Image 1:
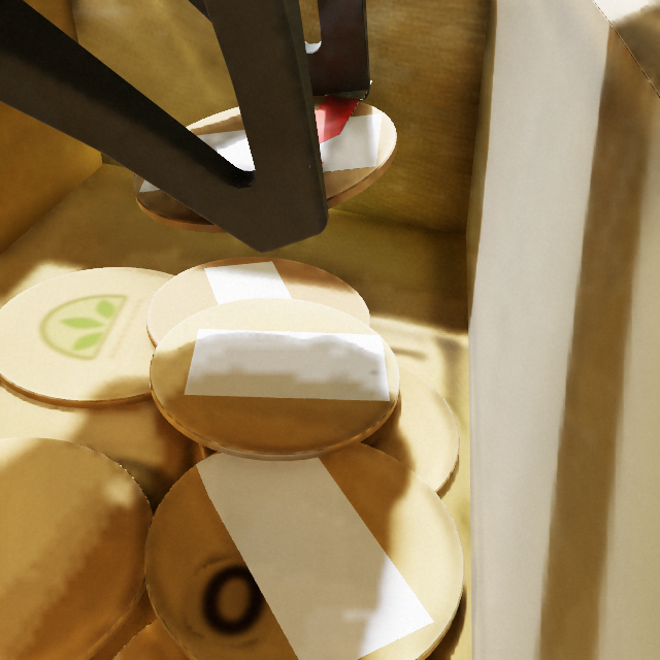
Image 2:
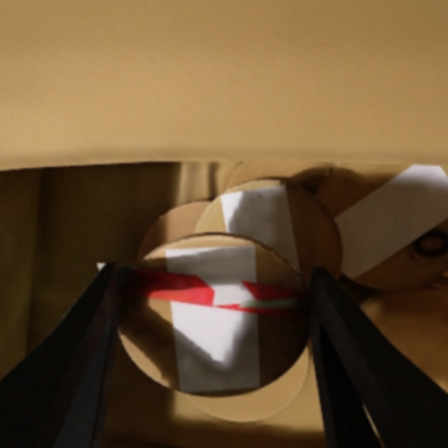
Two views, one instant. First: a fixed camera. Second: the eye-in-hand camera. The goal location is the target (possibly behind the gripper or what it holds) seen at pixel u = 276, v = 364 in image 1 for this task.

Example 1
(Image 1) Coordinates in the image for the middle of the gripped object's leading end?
(265, 160)
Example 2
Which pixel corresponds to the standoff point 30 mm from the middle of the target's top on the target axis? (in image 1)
(282, 247)
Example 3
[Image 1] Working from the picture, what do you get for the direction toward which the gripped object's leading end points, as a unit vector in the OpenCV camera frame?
[0.17, 0.77, 0.62]
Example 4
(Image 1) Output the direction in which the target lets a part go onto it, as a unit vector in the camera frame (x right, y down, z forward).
[-0.08, 0.81, 0.58]
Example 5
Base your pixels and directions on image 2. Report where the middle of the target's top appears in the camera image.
(266, 253)
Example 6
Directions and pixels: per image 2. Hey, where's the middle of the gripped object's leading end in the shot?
(214, 318)
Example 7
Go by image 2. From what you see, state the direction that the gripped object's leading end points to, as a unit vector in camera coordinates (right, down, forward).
[0.03, -0.34, 0.94]
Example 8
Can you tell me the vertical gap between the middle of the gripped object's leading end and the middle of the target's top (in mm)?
41 mm
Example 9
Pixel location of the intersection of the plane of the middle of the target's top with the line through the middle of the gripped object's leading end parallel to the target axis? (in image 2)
(223, 271)
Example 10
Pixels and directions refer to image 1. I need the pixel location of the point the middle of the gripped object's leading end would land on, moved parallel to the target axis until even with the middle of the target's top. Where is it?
(260, 320)
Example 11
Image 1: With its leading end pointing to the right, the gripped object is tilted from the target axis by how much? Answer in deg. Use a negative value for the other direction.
14.0
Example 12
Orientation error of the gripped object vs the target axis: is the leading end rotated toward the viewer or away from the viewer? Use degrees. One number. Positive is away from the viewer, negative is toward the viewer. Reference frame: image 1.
2.9
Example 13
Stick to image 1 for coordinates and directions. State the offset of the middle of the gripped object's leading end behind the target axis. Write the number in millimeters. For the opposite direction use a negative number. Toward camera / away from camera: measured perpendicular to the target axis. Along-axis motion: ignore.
17
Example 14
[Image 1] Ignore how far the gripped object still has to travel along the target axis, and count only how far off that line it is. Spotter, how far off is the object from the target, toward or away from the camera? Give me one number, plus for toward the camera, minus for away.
-17 mm
